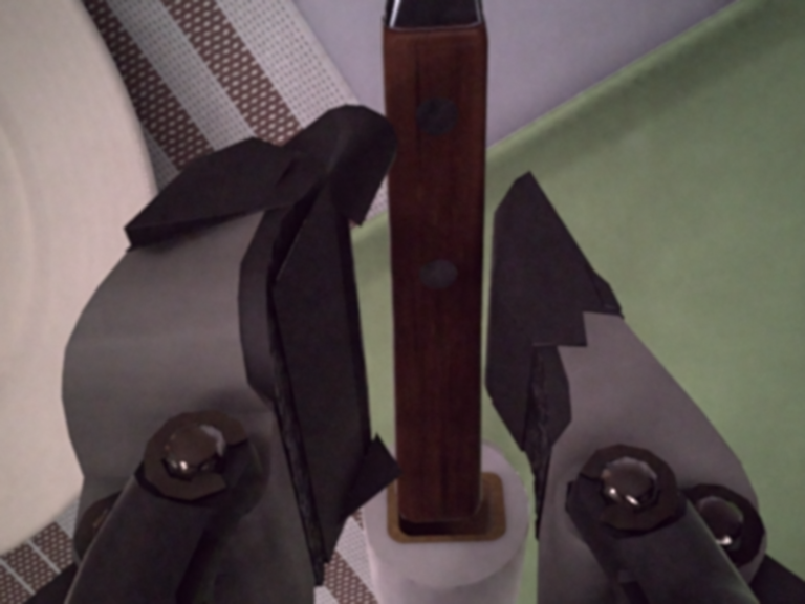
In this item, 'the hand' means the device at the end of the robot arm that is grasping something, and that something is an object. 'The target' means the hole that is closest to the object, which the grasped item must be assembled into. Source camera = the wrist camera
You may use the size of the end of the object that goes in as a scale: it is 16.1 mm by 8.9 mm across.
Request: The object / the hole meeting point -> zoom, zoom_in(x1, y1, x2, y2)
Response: zoom_in(250, 244, 610, 604)
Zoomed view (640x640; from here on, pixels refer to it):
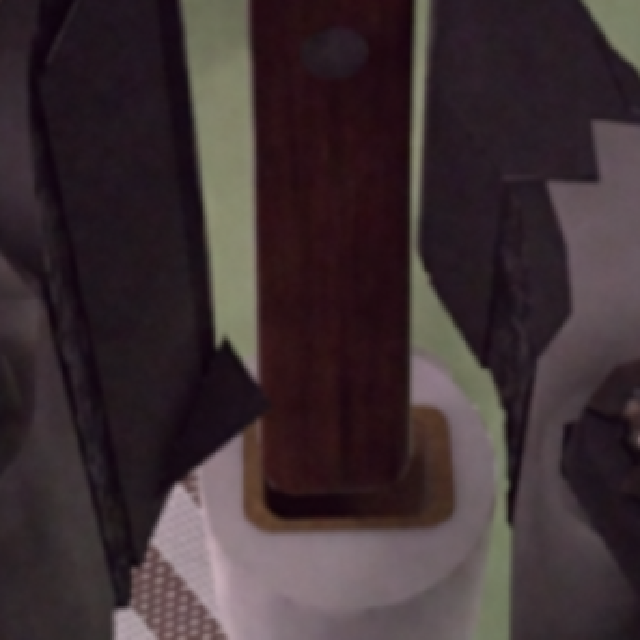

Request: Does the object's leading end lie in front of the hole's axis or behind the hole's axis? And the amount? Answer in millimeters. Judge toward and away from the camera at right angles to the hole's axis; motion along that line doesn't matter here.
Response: 8.1 mm in front

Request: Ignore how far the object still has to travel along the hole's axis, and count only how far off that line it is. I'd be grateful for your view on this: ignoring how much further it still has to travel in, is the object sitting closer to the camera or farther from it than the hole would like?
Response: closer

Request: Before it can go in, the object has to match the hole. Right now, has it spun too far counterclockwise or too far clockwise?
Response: counterclockwise

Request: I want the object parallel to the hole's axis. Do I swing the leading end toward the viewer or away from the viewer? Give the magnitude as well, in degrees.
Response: 8.3 deg away

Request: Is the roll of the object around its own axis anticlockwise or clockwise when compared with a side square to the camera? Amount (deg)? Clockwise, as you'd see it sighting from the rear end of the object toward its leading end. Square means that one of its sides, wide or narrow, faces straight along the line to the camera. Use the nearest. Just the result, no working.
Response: 4.3 deg anticlockwise

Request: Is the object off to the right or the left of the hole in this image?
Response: The left

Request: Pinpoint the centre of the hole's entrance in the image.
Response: [347, 467]

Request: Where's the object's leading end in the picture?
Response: [333, 464]

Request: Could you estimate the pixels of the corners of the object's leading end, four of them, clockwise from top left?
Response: [270, 437], [391, 429], [400, 492], [274, 501]

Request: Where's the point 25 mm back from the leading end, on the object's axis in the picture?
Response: [332, 312]

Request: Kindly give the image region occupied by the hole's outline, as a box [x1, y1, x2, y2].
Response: [261, 415, 436, 520]

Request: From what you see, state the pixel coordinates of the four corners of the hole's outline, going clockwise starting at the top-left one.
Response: [261, 420], [428, 415], [436, 515], [262, 520]

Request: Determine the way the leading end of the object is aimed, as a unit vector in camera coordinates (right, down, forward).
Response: [0.03, 0.74, 0.67]

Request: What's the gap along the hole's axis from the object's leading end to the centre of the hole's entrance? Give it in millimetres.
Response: 16.5 mm

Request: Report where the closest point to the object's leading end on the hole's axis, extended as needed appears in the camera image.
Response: [346, 398]

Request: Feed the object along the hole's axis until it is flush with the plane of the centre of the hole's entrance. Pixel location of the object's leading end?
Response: [335, 531]

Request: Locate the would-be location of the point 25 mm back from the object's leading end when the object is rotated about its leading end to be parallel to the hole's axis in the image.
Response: [331, 343]
